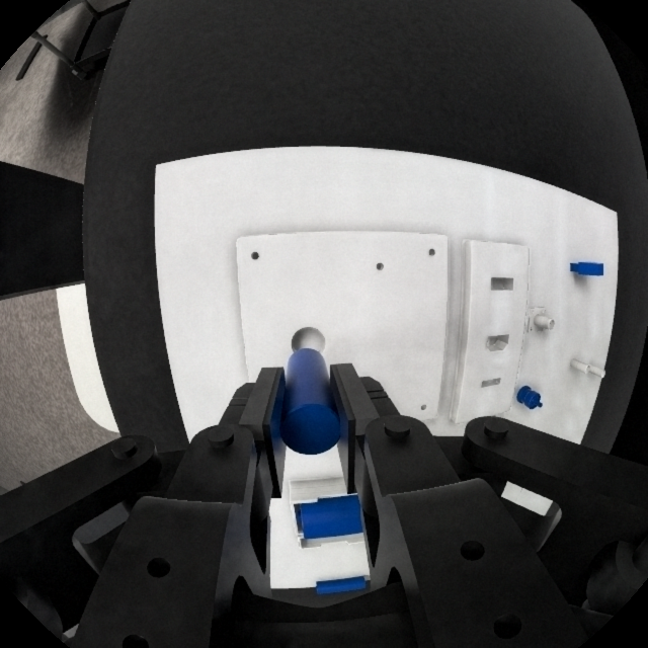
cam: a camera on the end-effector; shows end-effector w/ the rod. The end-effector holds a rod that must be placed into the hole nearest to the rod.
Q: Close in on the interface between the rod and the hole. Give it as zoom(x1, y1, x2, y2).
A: zoom(220, 280, 390, 450)
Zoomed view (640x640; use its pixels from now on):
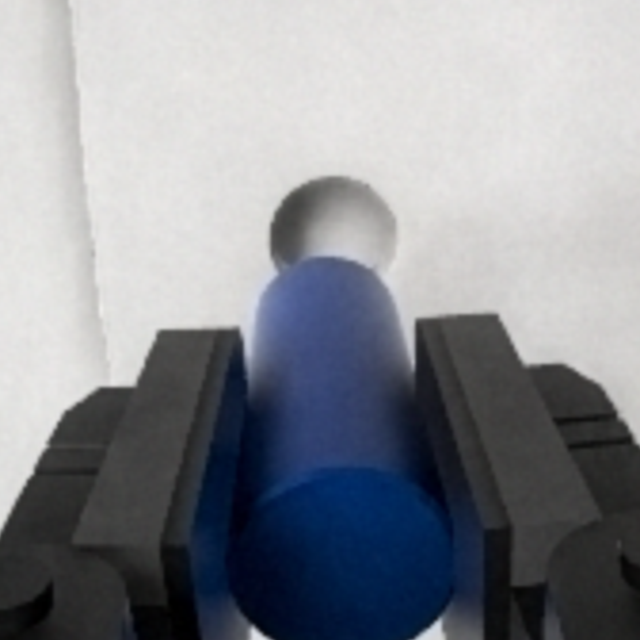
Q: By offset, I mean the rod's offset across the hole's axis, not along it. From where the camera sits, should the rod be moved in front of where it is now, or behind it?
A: in front
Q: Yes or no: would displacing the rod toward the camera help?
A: Yes
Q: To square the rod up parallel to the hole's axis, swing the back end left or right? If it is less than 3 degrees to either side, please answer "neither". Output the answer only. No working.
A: neither
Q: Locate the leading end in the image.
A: (326, 325)
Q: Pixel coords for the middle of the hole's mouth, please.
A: (334, 240)
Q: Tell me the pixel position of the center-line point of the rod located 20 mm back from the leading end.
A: (331, 399)
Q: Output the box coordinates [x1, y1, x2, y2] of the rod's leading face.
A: [253, 255, 399, 392]
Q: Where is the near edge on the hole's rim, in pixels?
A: (325, 177)
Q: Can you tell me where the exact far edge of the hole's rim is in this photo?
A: (343, 301)
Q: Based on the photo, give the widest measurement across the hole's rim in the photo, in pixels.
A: 129
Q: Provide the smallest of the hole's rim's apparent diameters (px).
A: 123
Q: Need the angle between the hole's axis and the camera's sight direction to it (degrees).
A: 16.8
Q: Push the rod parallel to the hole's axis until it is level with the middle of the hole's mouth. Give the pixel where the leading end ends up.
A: (317, 253)
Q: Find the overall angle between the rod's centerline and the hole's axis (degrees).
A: 1.7
